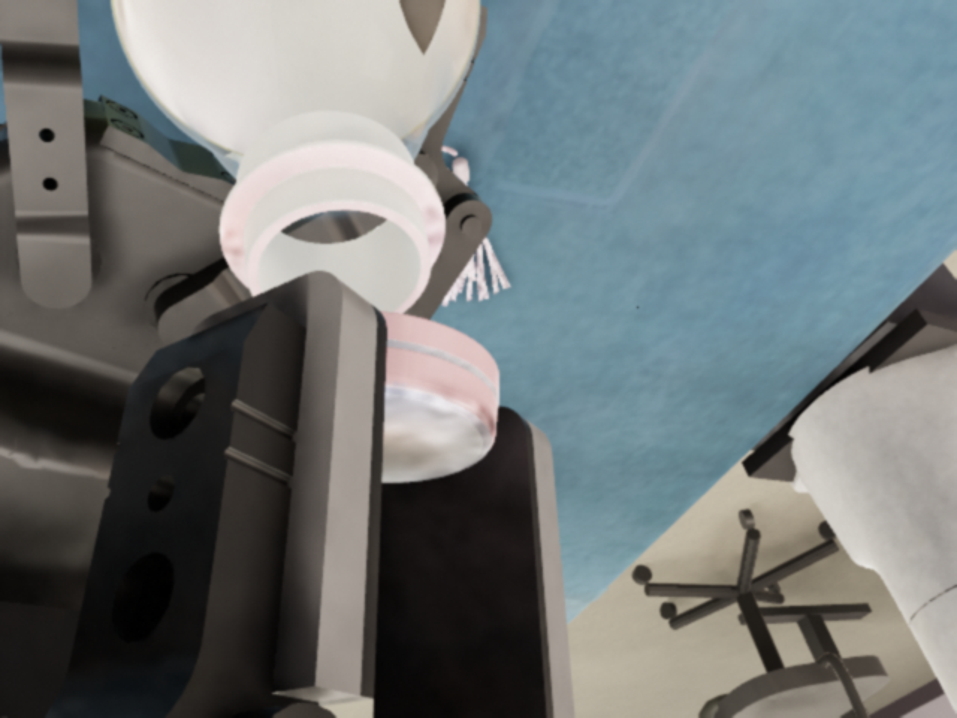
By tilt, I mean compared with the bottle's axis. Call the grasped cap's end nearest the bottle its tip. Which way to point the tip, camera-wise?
Away from the camera.

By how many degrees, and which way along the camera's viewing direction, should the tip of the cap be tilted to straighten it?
11° away from the camera

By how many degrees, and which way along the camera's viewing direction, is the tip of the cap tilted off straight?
11° toward the camera

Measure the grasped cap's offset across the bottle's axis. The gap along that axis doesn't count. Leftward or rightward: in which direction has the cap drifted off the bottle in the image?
Rightward

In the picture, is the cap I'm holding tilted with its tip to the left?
No

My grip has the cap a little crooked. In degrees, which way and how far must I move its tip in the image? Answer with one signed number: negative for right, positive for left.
12°

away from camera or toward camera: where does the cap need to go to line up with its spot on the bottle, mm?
away from camera, 3.8 mm

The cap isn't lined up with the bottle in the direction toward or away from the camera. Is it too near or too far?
Too near

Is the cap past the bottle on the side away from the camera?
No
